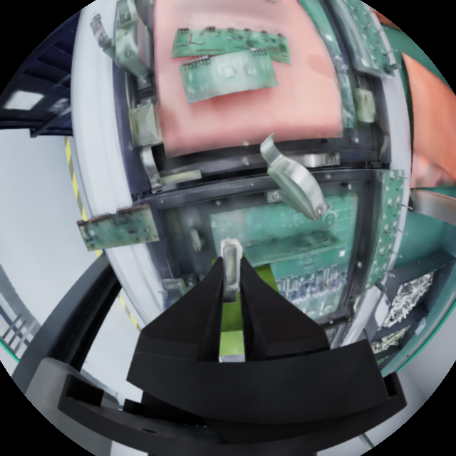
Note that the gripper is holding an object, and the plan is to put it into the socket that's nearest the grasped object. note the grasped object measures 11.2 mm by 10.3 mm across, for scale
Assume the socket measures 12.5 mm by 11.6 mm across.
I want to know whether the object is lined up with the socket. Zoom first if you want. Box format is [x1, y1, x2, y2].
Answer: [200, 230, 320, 350]
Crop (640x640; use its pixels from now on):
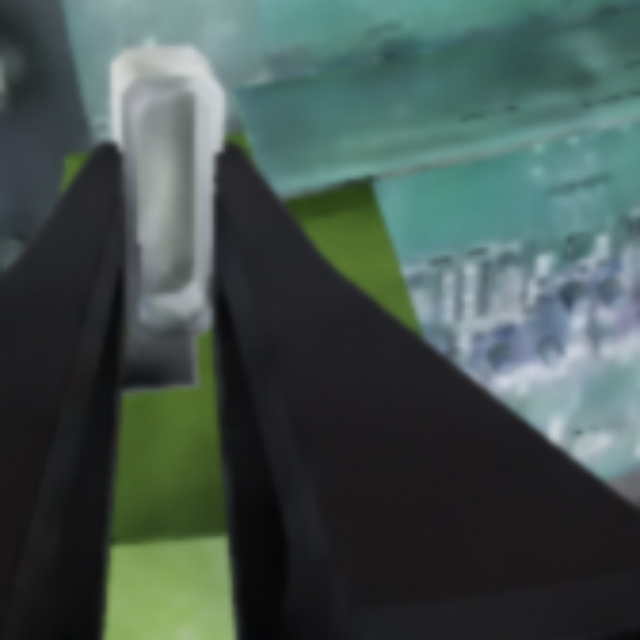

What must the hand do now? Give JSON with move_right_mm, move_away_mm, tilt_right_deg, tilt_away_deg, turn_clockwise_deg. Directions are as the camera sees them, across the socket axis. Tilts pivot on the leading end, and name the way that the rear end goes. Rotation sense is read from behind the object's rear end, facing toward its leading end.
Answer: {"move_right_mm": -3.4, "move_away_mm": 9.8, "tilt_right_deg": -9, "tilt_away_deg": -3, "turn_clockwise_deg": 9}

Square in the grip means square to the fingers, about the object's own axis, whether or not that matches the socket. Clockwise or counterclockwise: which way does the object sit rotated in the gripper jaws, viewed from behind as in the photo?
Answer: Counterclockwise

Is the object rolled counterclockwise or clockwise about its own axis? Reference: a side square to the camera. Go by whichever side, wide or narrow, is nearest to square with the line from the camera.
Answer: counterclockwise

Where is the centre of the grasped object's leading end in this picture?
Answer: (165, 313)

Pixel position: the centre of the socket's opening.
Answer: (150, 361)

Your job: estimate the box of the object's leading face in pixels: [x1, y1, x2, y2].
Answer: [120, 286, 213, 342]

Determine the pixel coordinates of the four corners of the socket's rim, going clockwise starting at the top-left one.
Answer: (110, 339), (191, 330), (194, 383), (107, 392)

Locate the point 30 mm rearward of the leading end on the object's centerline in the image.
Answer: (165, 106)

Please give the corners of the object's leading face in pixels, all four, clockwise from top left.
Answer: (120, 294), (197, 286), (213, 333), (131, 342)

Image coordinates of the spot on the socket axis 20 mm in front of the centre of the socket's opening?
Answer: (128, 258)

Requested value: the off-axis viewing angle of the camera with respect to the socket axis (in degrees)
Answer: 46°

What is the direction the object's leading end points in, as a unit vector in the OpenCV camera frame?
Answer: [0.01, 0.95, 0.32]

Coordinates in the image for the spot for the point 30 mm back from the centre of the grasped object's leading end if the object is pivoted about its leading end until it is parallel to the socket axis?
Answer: (128, 117)

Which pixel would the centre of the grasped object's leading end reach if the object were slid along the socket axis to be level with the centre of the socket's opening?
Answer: (183, 402)

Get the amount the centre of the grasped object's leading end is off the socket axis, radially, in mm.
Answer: 10.4 mm
